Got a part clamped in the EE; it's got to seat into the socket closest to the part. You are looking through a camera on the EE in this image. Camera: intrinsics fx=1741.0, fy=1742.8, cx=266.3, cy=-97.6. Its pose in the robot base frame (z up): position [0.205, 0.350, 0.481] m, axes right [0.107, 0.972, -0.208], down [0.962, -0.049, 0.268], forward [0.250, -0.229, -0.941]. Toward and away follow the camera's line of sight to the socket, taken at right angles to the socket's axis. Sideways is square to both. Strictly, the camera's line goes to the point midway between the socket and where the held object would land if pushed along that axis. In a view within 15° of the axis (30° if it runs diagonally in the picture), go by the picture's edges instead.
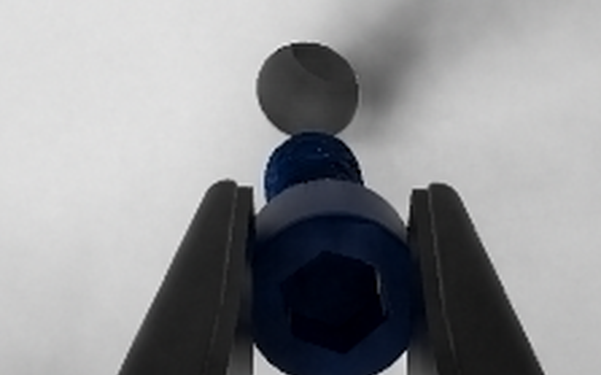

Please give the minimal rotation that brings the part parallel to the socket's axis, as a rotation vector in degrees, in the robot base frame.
[14, 6, 0]
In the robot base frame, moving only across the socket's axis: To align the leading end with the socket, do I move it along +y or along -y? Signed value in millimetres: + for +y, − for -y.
-1.0
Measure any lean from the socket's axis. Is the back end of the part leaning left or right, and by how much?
Right, 10°
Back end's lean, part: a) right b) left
a
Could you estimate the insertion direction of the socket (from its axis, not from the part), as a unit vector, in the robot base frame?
[0.00, 0.00, -1.00]
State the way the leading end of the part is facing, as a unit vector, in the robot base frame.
[0.10, -0.25, -0.96]
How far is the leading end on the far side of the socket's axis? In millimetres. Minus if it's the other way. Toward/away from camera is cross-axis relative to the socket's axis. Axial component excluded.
4.1
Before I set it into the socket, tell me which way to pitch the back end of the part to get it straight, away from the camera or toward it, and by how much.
Away from the camera by 12°
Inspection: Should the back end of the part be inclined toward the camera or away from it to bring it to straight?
The back end should be inclined 12° away from the camera.
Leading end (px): (311, 176)
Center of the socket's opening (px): (307, 92)
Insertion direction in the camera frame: [0.21, -0.27, 0.94]
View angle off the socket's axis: 24°
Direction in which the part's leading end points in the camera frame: [-0.03, -0.15, 0.99]
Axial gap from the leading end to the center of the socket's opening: 6.1 mm
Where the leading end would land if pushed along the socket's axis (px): (324, 147)
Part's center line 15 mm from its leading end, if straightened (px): (275, 257)
